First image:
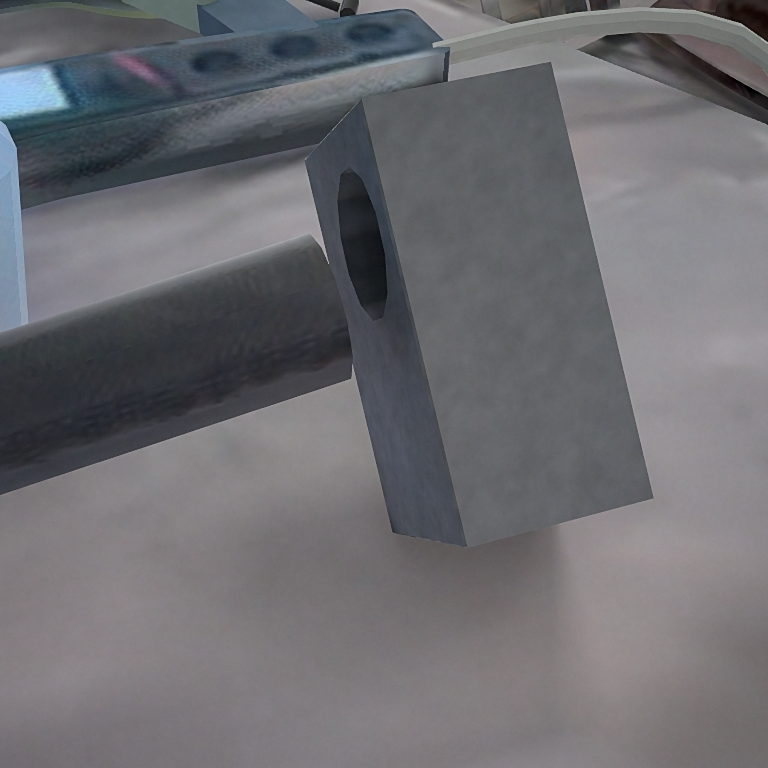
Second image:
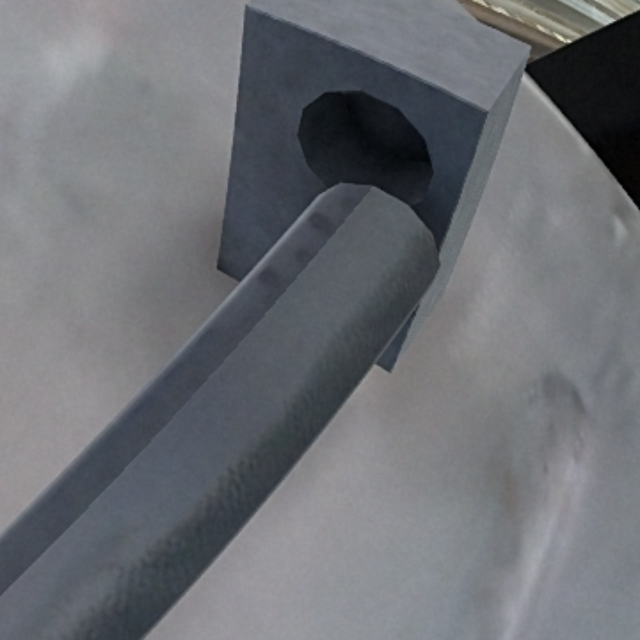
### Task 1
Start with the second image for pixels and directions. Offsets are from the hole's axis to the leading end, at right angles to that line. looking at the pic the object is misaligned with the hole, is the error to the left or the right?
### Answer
to the right
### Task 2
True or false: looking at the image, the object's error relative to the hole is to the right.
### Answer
True
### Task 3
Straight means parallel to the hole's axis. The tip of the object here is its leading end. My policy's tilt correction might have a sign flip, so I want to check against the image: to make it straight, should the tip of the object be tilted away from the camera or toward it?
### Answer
The tip should be tilted away from the camera.
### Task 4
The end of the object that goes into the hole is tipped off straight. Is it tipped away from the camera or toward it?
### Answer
toward
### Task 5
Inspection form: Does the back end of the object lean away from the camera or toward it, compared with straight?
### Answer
The back end leans 5° away from the camera.
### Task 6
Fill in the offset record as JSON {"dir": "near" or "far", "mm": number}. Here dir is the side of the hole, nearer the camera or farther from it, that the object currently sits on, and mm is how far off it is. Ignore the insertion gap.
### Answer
{"dir": "far", "mm": 8.2}
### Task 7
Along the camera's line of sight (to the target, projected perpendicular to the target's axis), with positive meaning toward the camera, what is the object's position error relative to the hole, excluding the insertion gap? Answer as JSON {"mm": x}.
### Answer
{"mm": -8.2}
